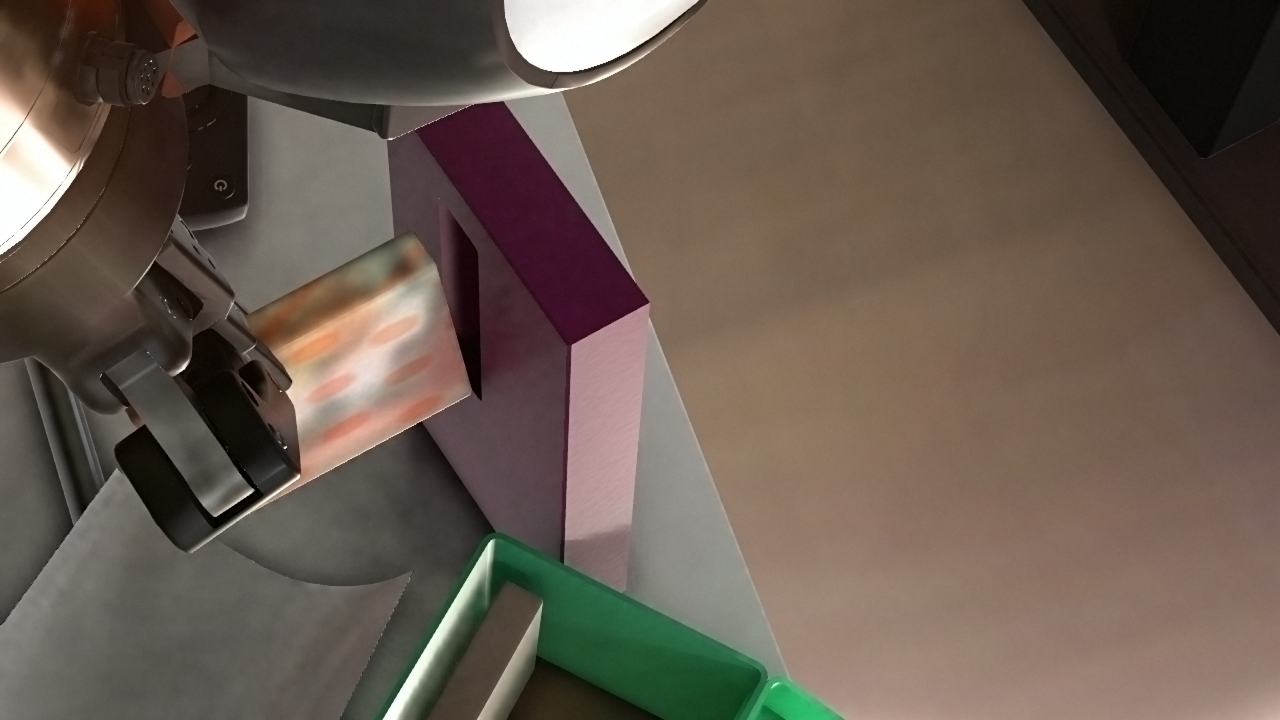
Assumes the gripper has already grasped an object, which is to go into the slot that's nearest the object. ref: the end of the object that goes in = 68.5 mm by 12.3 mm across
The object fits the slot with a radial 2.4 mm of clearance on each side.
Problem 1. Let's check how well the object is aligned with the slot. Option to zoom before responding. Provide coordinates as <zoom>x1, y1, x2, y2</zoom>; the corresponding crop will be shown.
<zoom>220, 200, 560, 540</zoom>
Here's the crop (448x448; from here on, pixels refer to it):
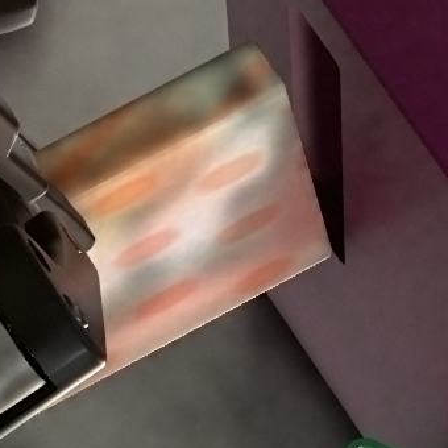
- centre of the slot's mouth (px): (317, 136)
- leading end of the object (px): (295, 149)
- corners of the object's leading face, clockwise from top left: (252, 33), (287, 86), (335, 256), (303, 207)
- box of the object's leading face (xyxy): [252, 33, 335, 256]
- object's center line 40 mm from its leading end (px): (98, 261)
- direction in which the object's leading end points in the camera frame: [0.85, -0.49, 0.17]
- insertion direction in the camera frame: [0.84, -0.46, 0.29]
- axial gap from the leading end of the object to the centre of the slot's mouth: 5 mm

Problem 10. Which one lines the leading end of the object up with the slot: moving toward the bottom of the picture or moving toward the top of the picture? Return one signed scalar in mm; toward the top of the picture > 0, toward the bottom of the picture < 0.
0

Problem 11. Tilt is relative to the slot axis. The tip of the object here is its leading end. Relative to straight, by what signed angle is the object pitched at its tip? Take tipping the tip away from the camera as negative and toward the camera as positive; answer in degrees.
+6.6°

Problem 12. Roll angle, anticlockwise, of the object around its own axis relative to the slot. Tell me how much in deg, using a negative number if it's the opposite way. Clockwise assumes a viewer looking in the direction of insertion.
0.8

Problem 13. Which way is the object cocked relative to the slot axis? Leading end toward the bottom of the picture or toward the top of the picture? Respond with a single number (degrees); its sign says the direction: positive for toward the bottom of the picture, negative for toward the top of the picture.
-1.5

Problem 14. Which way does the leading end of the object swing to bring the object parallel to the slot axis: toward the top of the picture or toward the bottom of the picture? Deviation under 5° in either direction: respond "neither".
neither
